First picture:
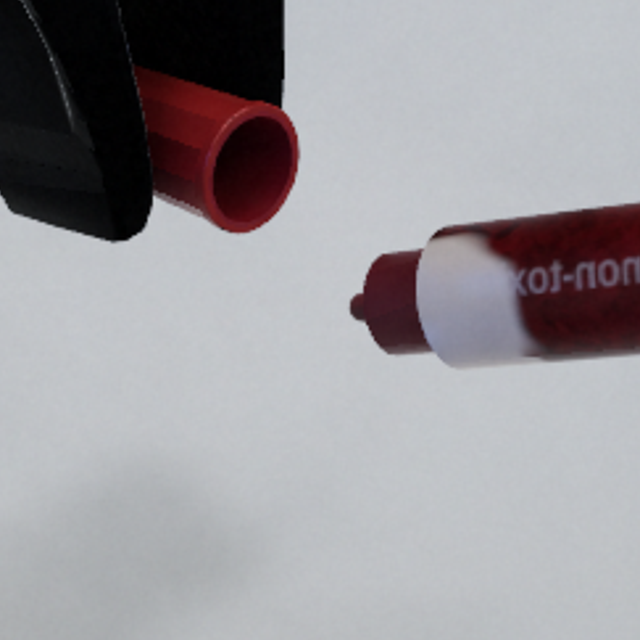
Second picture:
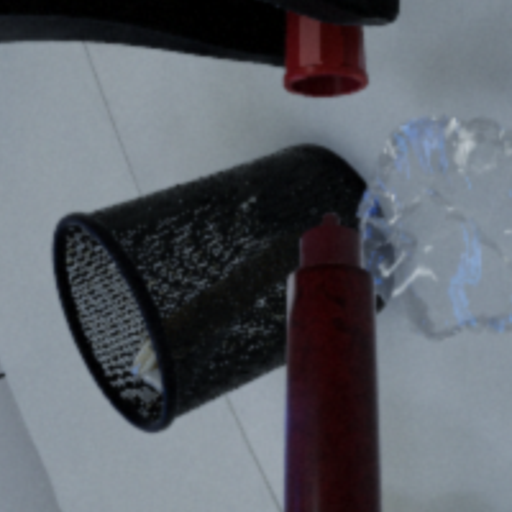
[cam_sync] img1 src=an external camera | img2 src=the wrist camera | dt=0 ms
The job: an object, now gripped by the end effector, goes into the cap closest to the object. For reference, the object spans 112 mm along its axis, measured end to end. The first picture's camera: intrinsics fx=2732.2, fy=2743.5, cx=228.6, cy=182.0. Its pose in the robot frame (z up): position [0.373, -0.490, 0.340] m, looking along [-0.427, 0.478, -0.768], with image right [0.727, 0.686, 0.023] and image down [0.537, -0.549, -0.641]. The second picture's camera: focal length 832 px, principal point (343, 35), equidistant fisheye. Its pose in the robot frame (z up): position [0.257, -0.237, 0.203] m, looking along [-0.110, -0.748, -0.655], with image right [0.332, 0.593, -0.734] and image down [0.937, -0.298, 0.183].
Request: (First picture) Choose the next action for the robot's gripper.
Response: Swing the object's tail end 22 deg down in the image, pivoting on its leading end. Shift the object 9.8 mm up in the image and 0.6 mm farther from the camera. Then guide it straight in.
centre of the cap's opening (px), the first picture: (252, 169)
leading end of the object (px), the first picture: (351, 308)
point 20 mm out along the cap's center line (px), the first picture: (386, 220)
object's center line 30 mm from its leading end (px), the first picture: (602, 282)
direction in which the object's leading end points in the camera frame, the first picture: [-0.77, 0.11, 0.62]
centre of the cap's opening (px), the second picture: (326, 85)
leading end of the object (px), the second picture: (331, 213)
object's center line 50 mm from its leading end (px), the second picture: (332, 498)
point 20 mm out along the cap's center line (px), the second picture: (329, 202)
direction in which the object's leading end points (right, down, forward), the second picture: [-0.01, -0.74, 0.68]
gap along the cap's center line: 20.4 mm
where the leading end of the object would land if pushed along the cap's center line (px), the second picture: (327, 101)
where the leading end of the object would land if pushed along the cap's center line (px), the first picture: (216, 252)
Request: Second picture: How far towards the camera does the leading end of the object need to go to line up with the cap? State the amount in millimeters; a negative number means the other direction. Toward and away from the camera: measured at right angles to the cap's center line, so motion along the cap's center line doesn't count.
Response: 9.8
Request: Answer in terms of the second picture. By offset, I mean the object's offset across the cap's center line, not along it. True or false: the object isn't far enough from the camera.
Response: False
